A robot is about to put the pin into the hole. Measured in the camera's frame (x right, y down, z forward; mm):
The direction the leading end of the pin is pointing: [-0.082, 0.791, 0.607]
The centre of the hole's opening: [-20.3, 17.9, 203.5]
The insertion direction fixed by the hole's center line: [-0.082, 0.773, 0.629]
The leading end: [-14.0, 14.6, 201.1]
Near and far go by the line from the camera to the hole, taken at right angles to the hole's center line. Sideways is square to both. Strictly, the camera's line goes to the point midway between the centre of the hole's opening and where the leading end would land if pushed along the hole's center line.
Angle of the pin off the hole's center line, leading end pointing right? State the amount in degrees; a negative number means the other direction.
-0.1

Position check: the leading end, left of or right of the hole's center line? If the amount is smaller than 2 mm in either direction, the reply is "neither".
Right

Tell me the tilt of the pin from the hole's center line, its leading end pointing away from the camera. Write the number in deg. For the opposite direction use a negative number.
-1.6
